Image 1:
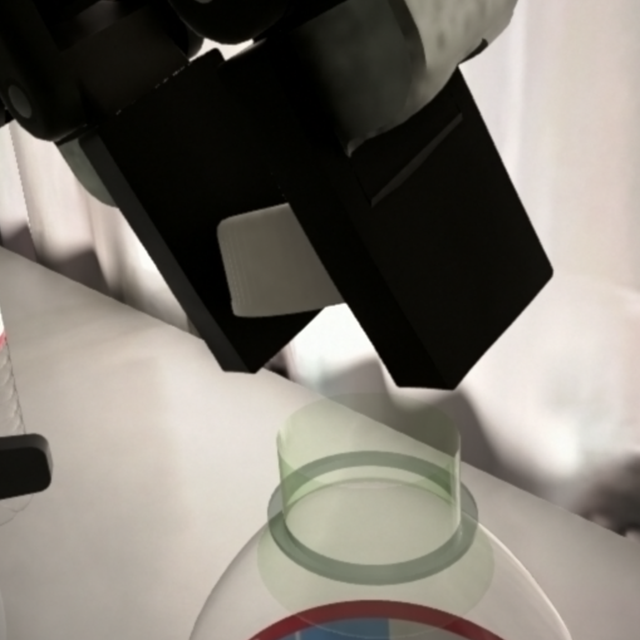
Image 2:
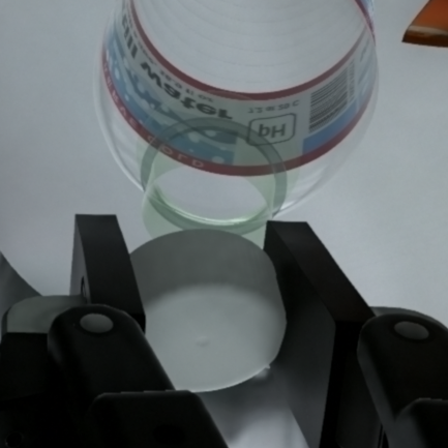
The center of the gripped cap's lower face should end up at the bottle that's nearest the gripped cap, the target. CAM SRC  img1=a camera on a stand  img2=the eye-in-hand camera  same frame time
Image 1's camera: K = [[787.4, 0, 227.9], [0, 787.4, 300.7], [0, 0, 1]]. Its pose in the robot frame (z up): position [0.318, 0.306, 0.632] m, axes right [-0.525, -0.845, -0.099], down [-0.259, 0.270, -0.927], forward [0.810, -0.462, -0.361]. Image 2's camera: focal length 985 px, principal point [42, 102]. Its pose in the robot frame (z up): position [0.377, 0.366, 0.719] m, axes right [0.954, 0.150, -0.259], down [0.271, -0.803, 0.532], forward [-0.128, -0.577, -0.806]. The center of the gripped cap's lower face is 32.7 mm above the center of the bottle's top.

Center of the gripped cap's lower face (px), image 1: [344, 287]
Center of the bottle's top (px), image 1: [370, 505]
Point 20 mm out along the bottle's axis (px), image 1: [364, 374]
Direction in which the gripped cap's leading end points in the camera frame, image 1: [0.23, 0.97, 0.11]
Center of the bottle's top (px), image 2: [211, 182]
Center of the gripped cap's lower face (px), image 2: [192, 288]
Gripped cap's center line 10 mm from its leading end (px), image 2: [201, 336]
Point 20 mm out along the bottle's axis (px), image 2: [198, 249]
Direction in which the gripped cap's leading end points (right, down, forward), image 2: [-0.02, -0.60, 0.80]
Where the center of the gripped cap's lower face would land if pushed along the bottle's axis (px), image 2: [215, 172]
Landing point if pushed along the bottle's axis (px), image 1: [355, 511]

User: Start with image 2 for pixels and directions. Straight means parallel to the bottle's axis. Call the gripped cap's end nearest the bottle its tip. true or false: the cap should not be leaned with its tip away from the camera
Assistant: false

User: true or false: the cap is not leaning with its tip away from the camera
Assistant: true

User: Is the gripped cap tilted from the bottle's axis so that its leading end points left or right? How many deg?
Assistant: 16° left

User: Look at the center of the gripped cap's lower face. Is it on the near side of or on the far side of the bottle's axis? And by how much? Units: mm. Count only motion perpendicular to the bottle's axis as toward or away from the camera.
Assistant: 2.4 mm to the near side

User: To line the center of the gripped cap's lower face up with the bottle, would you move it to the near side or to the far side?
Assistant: Far side
